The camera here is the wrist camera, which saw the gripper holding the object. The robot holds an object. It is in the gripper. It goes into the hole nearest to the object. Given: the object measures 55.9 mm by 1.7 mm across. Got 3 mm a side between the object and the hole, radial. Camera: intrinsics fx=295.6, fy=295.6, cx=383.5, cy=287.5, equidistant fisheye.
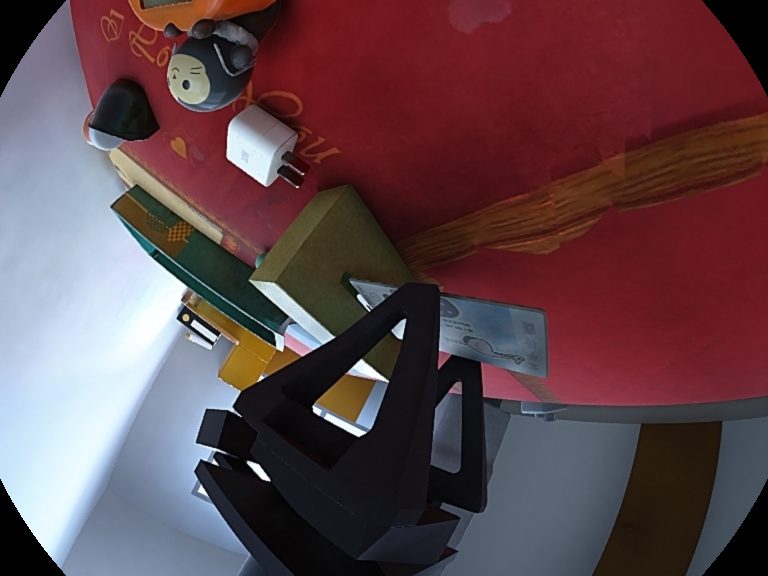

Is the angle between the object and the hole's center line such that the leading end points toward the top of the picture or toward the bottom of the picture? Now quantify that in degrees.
4 deg up
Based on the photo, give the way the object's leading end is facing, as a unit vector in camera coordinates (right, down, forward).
[-0.74, -0.13, 0.66]
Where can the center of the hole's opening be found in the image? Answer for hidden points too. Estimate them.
(373, 309)
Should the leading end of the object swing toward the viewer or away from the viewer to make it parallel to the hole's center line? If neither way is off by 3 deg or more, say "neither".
neither
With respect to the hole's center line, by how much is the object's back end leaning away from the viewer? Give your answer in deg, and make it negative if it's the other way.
-1
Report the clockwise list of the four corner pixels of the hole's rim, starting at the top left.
(346, 269), (400, 331), (395, 342), (338, 281)
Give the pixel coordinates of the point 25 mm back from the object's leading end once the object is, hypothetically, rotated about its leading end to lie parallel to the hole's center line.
(404, 314)
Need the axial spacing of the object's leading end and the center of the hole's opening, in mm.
1.1
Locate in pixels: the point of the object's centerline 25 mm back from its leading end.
(403, 317)
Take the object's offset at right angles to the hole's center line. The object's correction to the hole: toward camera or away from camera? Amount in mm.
Away from camera, 6.5 mm.
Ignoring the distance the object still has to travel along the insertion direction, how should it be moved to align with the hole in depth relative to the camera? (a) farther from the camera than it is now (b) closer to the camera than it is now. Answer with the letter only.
a
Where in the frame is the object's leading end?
(367, 308)
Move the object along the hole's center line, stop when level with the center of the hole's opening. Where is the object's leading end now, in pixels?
(365, 308)
